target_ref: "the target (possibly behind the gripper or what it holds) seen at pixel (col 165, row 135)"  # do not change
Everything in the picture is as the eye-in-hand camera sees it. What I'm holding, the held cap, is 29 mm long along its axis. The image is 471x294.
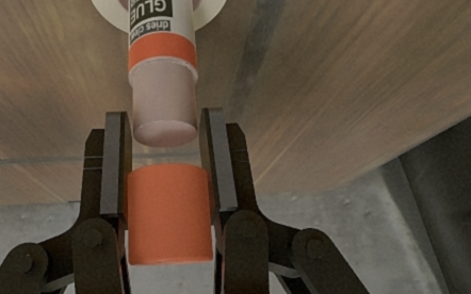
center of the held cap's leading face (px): [167, 176]
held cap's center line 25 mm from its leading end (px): [170, 251]
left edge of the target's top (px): [132, 136]
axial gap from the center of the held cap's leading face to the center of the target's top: 16.5 mm
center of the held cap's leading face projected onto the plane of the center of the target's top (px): [165, 132]
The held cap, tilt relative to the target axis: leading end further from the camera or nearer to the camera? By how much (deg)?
nearer, 1°
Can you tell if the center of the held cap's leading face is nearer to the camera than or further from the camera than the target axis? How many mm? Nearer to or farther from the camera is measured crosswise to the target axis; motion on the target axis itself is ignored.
nearer, 3.1 mm
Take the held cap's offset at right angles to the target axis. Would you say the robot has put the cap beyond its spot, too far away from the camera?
No
